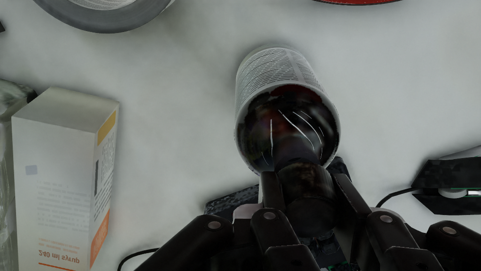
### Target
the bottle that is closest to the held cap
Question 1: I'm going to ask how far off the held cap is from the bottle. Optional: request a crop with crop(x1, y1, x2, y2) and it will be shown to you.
crop(240, 140, 350, 250)
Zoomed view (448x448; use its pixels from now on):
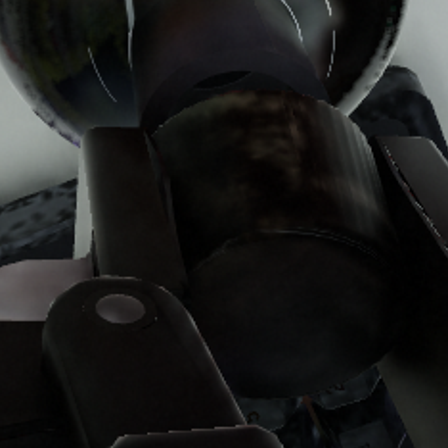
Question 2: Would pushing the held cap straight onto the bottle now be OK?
Not yet. Swing the held cap's back end 2.5 degrees to the right and 8.6 degrees nearer to the camera, pivoting on its leading end. Move the held cap 2.6 mm nearer to the camera. Then push it straight on.
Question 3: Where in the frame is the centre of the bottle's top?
(236, 133)
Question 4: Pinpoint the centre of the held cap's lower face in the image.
(250, 179)
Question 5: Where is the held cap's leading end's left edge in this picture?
(131, 204)
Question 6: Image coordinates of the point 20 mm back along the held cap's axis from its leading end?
(279, 320)
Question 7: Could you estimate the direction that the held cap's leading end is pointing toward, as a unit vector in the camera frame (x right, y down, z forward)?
[-0.01, -0.59, 0.80]
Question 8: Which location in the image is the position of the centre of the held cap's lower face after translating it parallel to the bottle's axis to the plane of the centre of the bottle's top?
(243, 151)
